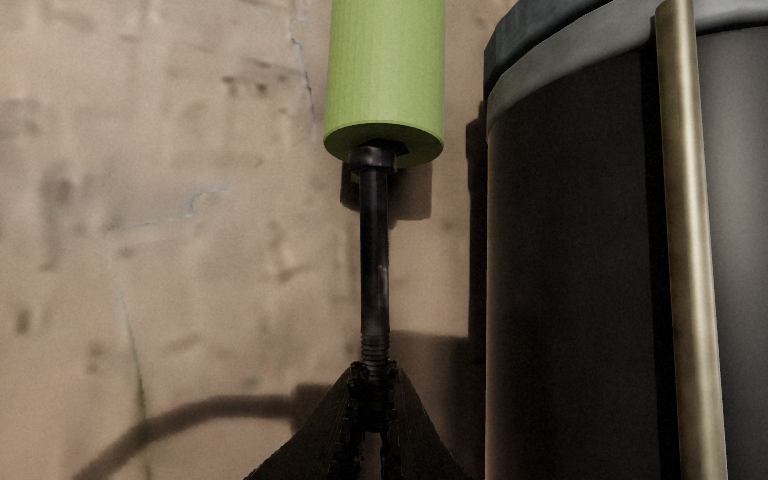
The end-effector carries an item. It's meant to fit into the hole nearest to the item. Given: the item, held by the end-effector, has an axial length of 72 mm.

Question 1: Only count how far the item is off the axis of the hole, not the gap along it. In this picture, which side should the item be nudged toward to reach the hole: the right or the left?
It should be nudged toward the right.

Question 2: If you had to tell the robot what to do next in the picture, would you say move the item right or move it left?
I'd say move it right.

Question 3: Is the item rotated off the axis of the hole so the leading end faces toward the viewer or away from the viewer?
toward

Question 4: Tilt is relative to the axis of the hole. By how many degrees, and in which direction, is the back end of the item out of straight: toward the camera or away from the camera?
5°, away from the camera

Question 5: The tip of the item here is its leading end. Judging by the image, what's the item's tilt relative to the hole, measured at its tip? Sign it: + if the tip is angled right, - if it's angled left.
-3°

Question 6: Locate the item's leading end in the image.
x=372, y=152

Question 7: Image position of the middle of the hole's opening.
x=383, y=149

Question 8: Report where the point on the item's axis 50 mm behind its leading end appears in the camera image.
x=375, y=341

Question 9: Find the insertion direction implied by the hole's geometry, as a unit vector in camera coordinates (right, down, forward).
[0.04, -0.99, 0.15]

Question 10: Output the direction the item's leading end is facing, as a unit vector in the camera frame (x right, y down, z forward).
[-0.02, -1.00, 0.06]

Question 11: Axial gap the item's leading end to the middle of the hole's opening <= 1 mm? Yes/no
yes

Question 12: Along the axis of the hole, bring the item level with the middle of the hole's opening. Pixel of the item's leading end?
x=372, y=148

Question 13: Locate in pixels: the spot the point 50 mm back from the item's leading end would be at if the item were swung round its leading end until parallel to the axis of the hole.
x=364, y=344
